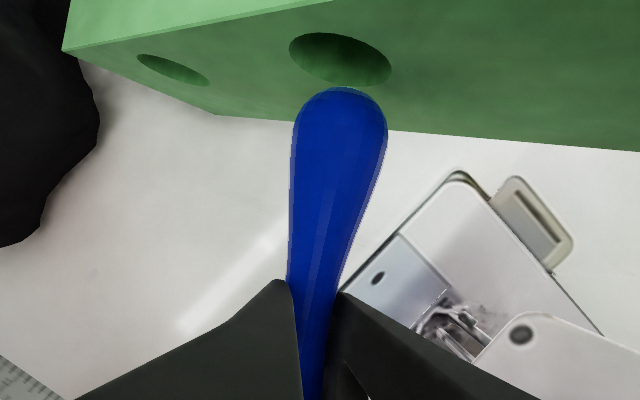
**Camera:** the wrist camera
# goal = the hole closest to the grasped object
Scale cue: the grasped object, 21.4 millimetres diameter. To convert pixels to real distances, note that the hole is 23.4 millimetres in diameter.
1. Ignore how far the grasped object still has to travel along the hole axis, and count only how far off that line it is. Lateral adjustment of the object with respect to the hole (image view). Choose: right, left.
Left
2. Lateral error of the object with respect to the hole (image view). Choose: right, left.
Right
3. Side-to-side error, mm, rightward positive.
3 mm
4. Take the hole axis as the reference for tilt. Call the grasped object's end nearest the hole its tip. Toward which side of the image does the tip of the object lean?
Left
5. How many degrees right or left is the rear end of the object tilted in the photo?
2° right.
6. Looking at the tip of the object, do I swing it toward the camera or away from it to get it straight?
Toward
